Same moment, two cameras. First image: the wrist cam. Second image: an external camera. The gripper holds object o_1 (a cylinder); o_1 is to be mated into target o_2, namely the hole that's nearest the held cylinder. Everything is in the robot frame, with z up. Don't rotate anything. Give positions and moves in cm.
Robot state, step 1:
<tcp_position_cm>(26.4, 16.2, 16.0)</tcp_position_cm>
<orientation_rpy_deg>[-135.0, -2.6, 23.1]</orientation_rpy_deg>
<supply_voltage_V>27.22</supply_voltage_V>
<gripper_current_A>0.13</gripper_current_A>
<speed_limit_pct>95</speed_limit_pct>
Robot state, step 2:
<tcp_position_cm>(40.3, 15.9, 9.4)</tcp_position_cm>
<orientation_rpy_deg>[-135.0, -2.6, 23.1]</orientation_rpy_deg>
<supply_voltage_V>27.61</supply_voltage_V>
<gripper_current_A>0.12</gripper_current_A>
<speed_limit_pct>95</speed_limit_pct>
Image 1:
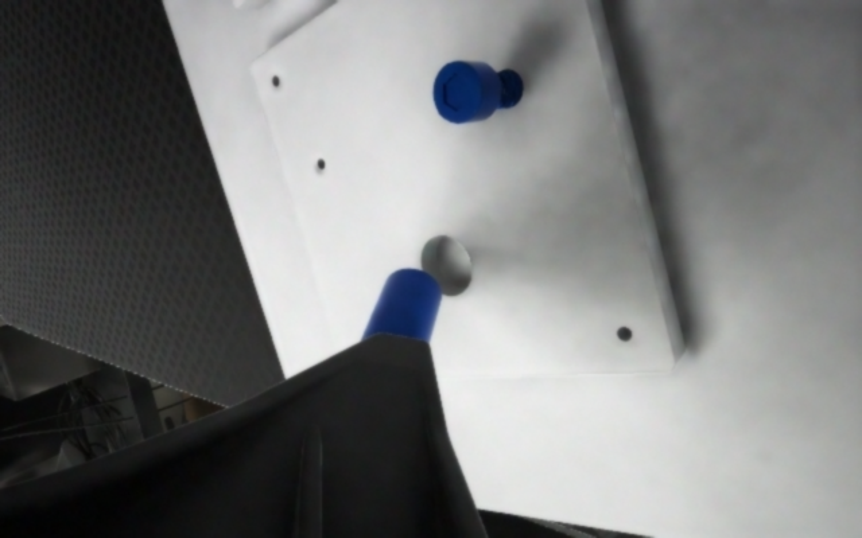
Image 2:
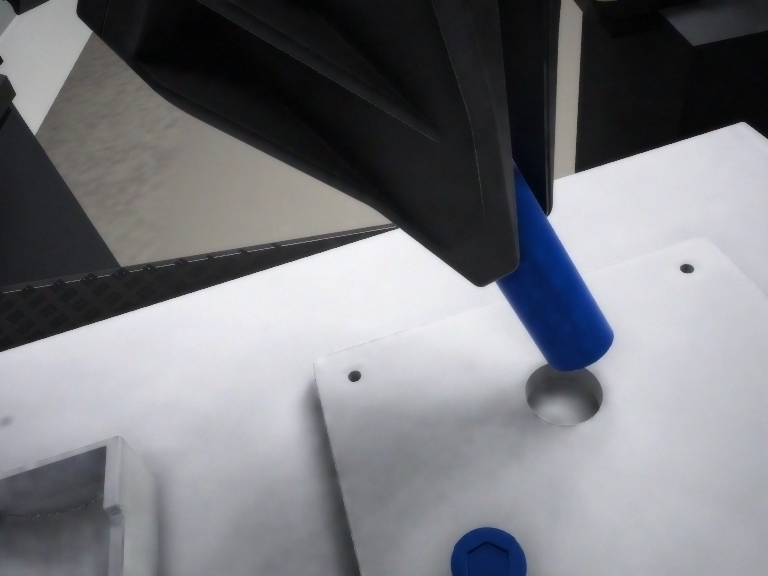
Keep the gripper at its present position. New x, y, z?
(40.3, 15.9, 9.4)

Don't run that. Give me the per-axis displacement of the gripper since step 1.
(13.9, -0.3, -6.6)

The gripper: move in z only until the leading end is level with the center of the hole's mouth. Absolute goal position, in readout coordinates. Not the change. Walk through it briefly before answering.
Now at (40.3, 15.9, 9.4)
Move by (0.0, 0.0, -0.9)
x: 40.3 + 0.0 = 40.3
y: 15.9 + 0.0 = 15.9
z: 9.4 - 0.9 = 8.5
Answer: (40.3, 15.9, 8.5)
